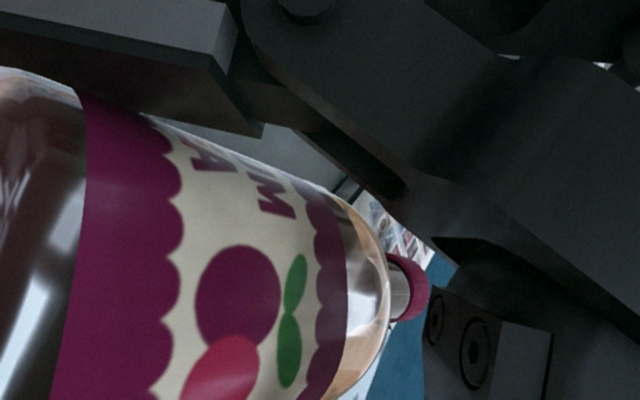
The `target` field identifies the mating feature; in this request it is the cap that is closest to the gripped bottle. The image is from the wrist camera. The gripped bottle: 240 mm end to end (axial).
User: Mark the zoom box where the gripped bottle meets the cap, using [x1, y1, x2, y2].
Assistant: [250, 110, 510, 370]
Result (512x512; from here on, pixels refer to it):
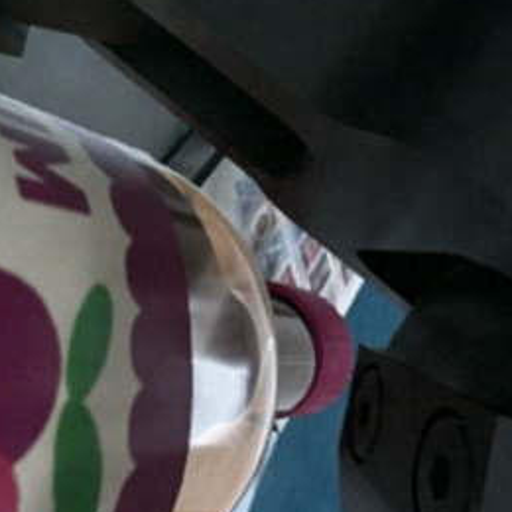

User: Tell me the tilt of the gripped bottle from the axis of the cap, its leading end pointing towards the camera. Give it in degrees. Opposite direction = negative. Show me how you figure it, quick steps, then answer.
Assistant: If it were straight, the gripped bottle would be seen about 28° from end-on
It's seen about 26° from end-on
Its back end leans 28 - 26 = 2° towards the camera, so its leading end points away from the camera
Answer: -2

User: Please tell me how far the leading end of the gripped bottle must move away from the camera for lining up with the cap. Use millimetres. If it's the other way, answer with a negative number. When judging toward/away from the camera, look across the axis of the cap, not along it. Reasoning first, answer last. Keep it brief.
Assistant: Leading end at [259, 355], cap at [258, 347]
Gap along the axis ≈ 4.1 mm
Pushed straight in, it lands at [268, 355]
Its miss has a component of 9.2 px towards the camera
Scale that way ≈ 3.99 px/mm
Offset = 9.2 / 3.99 = 2.3 mm
Answer: 2.3
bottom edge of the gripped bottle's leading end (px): [262, 417]
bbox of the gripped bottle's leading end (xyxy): [209, 297, 315, 417]
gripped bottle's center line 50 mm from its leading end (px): [121, 356]
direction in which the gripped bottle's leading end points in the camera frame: [0.59, 0.21, 0.78]
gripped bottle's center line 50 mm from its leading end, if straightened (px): [110, 356]
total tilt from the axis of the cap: 2°
